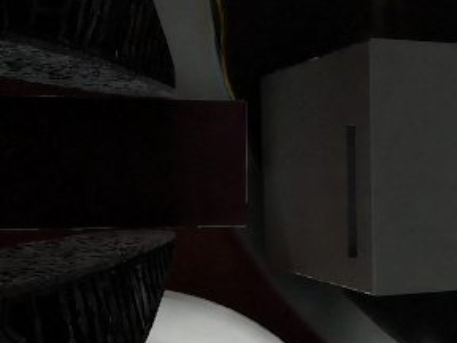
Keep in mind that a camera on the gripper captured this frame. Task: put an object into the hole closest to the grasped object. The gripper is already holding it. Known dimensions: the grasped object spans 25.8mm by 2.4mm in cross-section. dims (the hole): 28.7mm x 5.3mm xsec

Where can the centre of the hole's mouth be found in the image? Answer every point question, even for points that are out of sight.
x=351, y=191
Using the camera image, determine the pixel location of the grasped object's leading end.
x=246, y=163
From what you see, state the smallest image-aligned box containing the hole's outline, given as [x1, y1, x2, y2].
[346, 123, 356, 259]
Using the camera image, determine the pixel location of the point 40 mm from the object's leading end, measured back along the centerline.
x=32, y=162
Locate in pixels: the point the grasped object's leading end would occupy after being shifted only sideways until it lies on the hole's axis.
x=251, y=193
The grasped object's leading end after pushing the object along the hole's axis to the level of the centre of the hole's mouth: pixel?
x=346, y=163
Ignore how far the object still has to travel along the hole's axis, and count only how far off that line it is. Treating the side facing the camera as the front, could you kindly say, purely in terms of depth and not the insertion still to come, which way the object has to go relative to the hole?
Toward the front
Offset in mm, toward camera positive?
-3 mm
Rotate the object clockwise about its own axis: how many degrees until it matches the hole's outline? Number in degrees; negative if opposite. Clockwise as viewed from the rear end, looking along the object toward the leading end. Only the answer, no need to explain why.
-3
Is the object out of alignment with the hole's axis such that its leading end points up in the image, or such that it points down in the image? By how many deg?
Down, 1°
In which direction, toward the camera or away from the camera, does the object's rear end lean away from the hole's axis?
Away
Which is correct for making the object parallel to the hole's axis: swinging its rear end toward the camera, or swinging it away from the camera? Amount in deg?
Toward, 8°
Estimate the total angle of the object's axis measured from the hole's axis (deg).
8°
